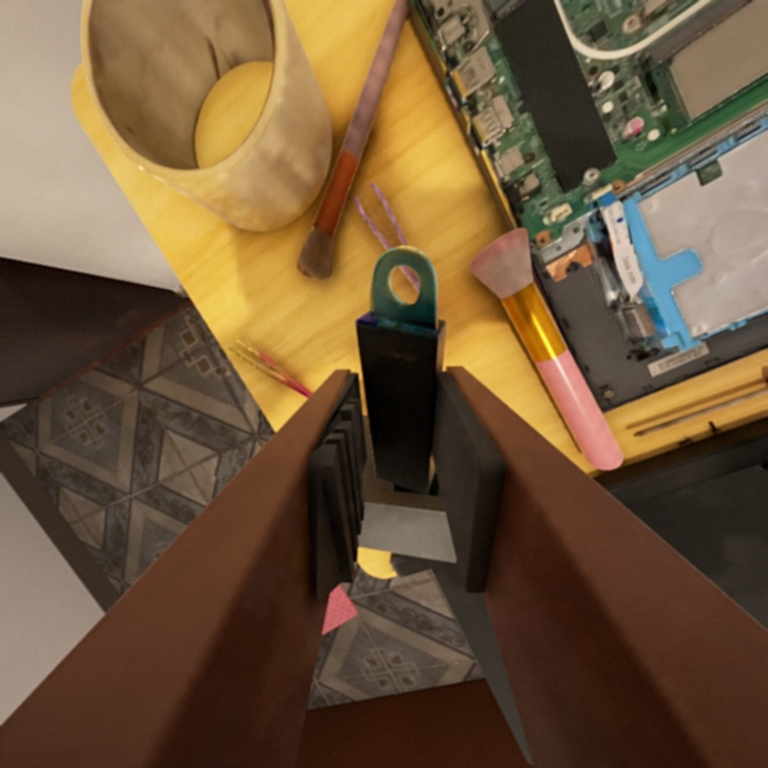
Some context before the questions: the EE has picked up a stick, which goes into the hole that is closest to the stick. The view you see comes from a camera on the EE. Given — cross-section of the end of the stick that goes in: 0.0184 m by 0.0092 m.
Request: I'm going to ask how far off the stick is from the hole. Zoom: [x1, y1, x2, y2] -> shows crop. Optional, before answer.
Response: [240, 270, 610, 640]
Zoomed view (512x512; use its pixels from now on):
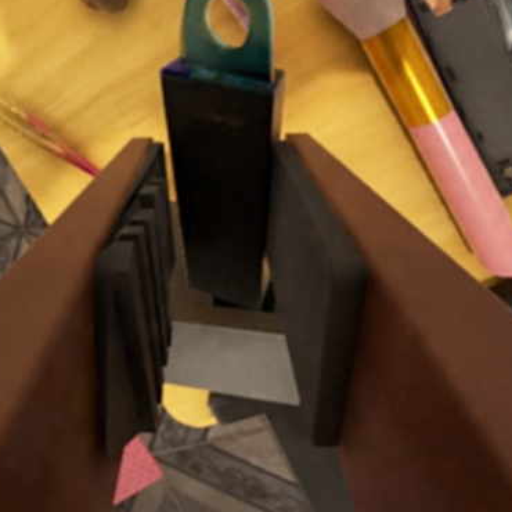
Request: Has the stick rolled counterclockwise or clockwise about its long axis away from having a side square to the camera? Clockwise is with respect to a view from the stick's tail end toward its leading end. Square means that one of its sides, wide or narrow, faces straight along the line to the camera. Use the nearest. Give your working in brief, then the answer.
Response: Across its leading end, its midline runs from [194, 273] to [264, 296]
Square to the camera, that would run from [191, 283] to [265, 285]
So it's rolled about 19° clockwise
Answer: clockwise
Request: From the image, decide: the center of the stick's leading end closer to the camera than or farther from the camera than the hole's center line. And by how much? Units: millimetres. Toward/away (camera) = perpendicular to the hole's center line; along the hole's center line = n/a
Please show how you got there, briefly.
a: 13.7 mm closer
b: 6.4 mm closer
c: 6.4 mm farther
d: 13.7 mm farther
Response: Leading end at [227, 284], hole at [242, 293]
Gap along the axis ≈ 12.2 mm
Pushed straight in, it lands at [228, 313]
Its miss has a component of 21.3 px closer to the camera
Scale that way ≈ 3.33 px/mm
Offset = 21.3 / 3.33 = 6.4 mm
Answer: b
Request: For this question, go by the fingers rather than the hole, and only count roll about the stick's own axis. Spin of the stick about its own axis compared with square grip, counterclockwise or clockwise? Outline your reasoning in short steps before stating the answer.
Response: Across its leading end, its midline runs from [194, 273] to [264, 296]
Square in the fingers, that would run from [191, 284] to [265, 284]
So it's rolled about 21° clockwise
Answer: clockwise
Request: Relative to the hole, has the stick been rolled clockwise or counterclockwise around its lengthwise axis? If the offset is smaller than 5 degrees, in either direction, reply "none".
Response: clockwise
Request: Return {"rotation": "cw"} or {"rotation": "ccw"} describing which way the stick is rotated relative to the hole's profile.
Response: {"rotation": "cw"}
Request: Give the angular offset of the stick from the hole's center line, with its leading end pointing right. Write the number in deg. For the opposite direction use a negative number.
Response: 0
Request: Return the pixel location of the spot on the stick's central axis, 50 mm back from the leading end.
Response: [227, 92]
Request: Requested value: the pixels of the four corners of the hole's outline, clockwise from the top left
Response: [211, 274], [276, 281], [277, 313], [206, 305]
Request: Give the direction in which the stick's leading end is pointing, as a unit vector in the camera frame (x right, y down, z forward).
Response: [0.05, 0.83, 0.55]
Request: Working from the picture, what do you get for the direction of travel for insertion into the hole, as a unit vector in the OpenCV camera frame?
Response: [0.06, 0.84, 0.55]
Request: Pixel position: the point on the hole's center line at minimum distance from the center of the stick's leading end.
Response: [243, 264]
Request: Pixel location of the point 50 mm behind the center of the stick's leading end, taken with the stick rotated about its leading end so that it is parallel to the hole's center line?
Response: [224, 92]
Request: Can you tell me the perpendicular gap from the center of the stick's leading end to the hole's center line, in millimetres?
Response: 7.4 mm
